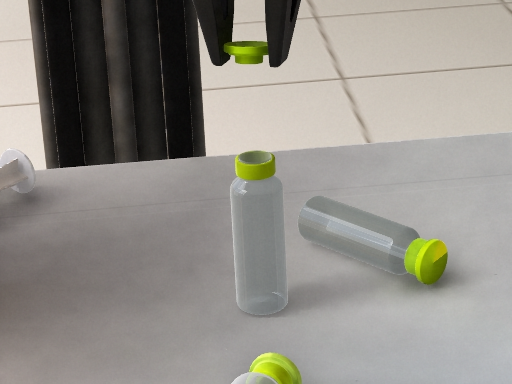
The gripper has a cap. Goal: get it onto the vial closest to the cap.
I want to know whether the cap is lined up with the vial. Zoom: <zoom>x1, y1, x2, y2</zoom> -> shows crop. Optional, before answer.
<zoom>160, 10, 340, 190</zoom>
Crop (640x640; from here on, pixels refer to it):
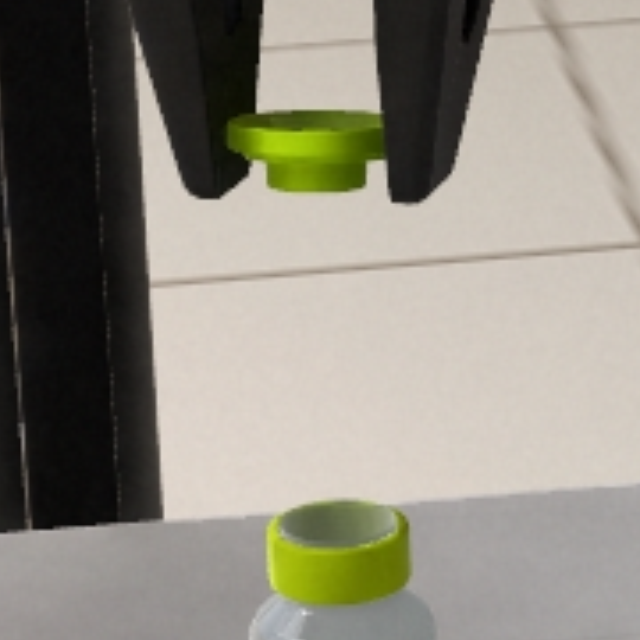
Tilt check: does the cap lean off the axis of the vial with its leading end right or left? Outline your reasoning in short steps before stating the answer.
Leading end at [316, 187]
10 mm back along its center line: [316, 83]
If it were straight, that would be at [312, 87]
The difference has a component of 4.2 px right
At about 10.5 px/mm, that's 4.2 / 10.5 = 0.4 mm
Its top leans asin(0.4 / 10) = 2° that way, so its leading end points left
=> Left
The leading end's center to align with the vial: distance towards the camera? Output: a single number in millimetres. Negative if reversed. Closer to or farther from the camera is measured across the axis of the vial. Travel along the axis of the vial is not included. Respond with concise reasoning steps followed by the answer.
Leading end at [316, 187], vial at [338, 524]
Gap along the axis ≈ 35.9 mm
Pushed straight on, it lands at [332, 534]
Its miss has a component of 10.1 px towards the camera
Scale that way ≈ 3.77 px/mm
Offset = 10.1 / 3.77 = 2.7 mm
=> -2.7
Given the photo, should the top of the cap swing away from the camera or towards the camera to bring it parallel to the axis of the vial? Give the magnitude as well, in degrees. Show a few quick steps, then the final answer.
Leading end at [316, 187]
10 mm back along its center line: [316, 83]
If it were straight, that would be at [312, 87]
The difference has a component of 5.7 px away from the camera
At about 3.05 px/mm, that's 5.7 / 3.05 = 1.9 mm
Its top leans asin(1.9 / 10) = 11° that way, so its leading end points towards the camera
=> 11 deg towards
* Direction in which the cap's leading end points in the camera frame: [0.00, 0.98, 0.21]
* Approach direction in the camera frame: [0.04, 0.92, 0.39]
